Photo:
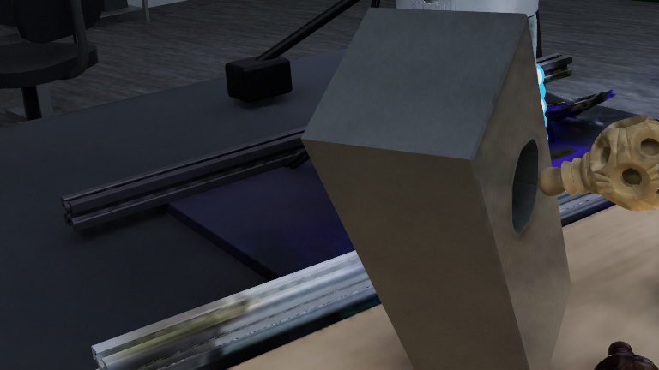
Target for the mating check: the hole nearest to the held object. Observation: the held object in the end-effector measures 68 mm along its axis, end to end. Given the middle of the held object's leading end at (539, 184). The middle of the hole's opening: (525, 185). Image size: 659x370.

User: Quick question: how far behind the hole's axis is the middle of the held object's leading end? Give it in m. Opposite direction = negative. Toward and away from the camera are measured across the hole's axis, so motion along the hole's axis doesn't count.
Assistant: +0.0024
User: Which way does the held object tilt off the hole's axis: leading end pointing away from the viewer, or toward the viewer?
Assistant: away
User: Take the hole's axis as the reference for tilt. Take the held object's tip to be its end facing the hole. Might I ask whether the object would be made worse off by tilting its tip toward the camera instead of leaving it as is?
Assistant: No
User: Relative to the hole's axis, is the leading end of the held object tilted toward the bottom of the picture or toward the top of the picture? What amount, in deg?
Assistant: 18.6° down
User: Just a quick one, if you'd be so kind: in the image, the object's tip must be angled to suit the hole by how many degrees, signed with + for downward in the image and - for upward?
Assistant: -18.6°
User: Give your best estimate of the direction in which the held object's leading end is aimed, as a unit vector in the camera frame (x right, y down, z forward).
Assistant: [-0.78, 0.20, 0.59]
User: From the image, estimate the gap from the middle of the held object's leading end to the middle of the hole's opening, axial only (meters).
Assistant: 0.0028
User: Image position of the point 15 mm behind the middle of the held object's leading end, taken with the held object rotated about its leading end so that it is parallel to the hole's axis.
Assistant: (600, 192)
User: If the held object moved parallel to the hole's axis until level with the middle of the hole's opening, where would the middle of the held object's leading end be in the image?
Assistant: (528, 182)
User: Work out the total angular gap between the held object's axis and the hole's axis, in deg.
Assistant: 21.2
